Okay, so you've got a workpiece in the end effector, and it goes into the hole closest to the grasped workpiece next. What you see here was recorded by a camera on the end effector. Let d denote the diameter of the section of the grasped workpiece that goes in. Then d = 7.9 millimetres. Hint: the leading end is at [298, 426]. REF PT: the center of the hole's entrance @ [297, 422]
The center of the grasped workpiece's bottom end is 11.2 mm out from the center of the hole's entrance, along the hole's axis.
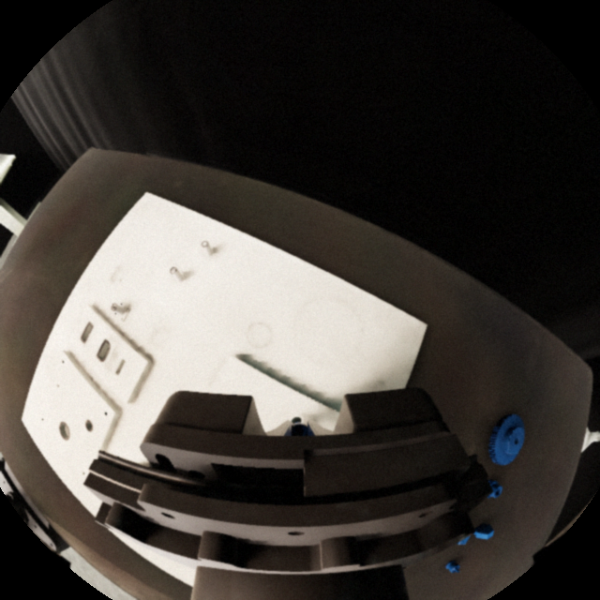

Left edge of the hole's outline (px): [291, 422]
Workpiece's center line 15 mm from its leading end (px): [298, 429]
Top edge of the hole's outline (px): [297, 417]
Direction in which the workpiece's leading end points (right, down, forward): [-0.04, 0.35, 0.94]
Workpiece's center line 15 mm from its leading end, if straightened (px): [299, 430]
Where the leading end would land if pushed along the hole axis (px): [297, 424]

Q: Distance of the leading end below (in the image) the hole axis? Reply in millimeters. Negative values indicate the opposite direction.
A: 1.5

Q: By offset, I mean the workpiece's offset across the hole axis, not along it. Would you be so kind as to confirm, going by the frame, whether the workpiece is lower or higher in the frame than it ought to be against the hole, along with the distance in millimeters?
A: Lower, 1.5 mm
